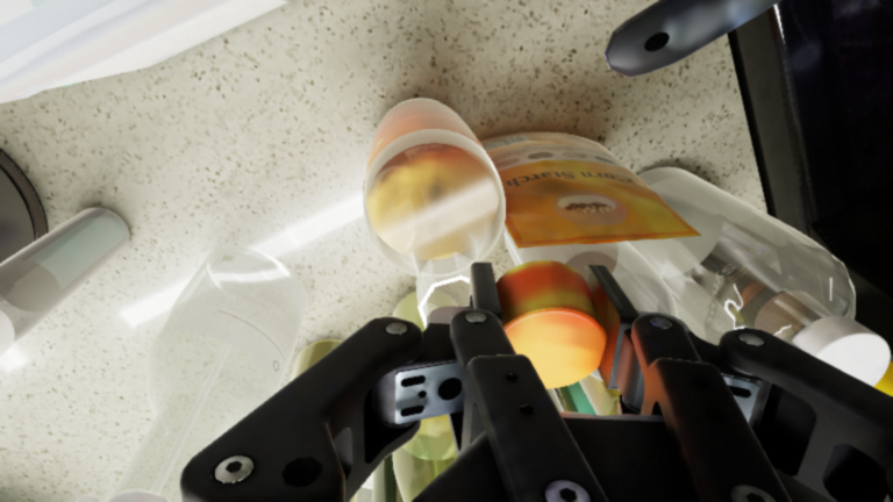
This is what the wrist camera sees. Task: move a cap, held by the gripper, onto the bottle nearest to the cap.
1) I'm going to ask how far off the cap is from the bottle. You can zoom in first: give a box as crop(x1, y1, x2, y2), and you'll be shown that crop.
crop(390, 140, 720, 470)
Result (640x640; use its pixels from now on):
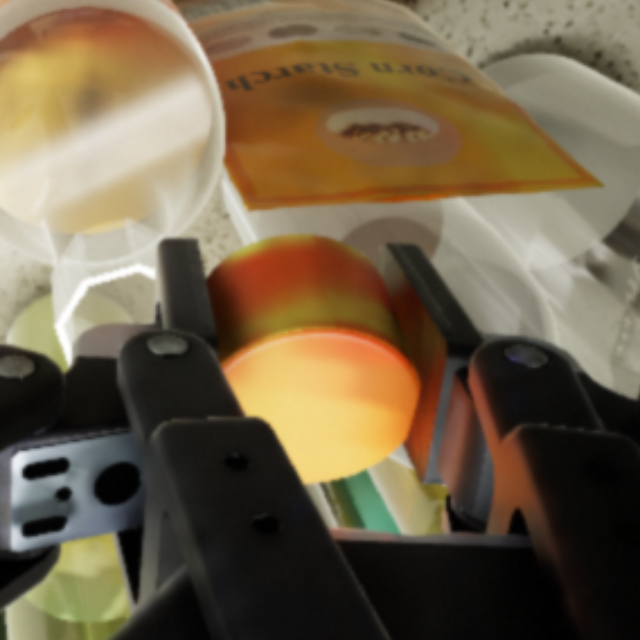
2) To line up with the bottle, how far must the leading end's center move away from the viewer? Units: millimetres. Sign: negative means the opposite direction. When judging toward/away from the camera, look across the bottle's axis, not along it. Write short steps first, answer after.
Leading end at [290, 308], bottle at [129, 330]
Gap along the axis ≈ 12.0 mm
Pushed straight on, it lands at [272, 274]
Its miss has a component of 6.3 px toward the viewer
Scale that way ≈ 5.06 px/mm
Offset = 6.3 / 5.06 = 1.2 mm
=> 1.2
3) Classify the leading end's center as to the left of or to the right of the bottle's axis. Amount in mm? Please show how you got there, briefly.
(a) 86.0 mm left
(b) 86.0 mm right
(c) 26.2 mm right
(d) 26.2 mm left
Leading end at [290, 308], bottle at [129, 330]
Gap along the axis ≈ 12.0 mm
Pushed straight on, it lands at [272, 274]
Its miss has a component of 153.4 px to the right
Scale that way ≈ 5.86 px/mm
Offset = 153.4 / 5.86 = 26.2 mm
=> c
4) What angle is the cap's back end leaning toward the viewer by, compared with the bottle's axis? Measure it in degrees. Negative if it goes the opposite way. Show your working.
Leading end at [290, 308]
20 mm back along its center line: [307, 399]
If it were straight, that would be at [325, 377]
The difference has a component of 16.5 px away from the viewer
At about 5.74 px/mm, that's 16.5 / 5.74 = 2.9 mm
Its back end leans asin(2.9 / 20) = 8° that way, so its leading end points toward the viewer
=> -8
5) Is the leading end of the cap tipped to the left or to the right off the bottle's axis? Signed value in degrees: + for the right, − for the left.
9
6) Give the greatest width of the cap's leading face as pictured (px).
194
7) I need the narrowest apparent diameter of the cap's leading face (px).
146
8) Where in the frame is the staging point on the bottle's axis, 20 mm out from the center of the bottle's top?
[143, 396]
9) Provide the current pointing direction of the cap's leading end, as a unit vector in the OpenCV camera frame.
[0.02, -0.58, 0.82]
